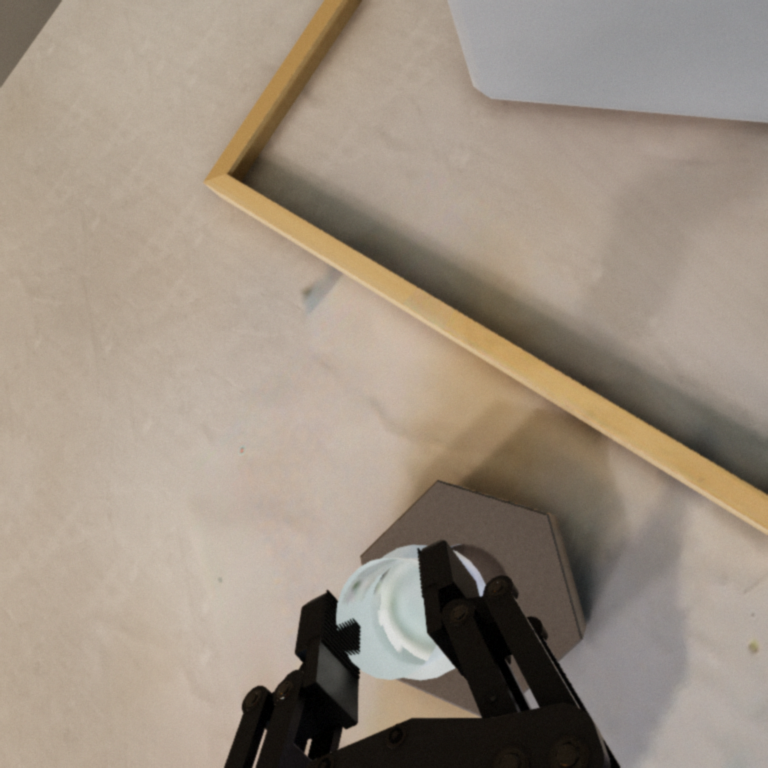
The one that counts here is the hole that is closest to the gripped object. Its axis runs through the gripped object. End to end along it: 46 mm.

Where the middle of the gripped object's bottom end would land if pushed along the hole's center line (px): (479, 586)
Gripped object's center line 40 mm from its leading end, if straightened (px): (397, 623)
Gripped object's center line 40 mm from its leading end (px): (393, 618)
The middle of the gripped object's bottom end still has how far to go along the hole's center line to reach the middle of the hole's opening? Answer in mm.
Can't tell exactly from nearly end-on: about 59 to 89 mm. A side view would help.
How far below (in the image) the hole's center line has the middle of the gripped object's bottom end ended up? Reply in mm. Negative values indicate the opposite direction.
-4
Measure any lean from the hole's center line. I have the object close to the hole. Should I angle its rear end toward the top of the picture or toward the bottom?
Bottom
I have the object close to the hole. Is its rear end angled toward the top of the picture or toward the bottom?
Top
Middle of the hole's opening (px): (463, 595)
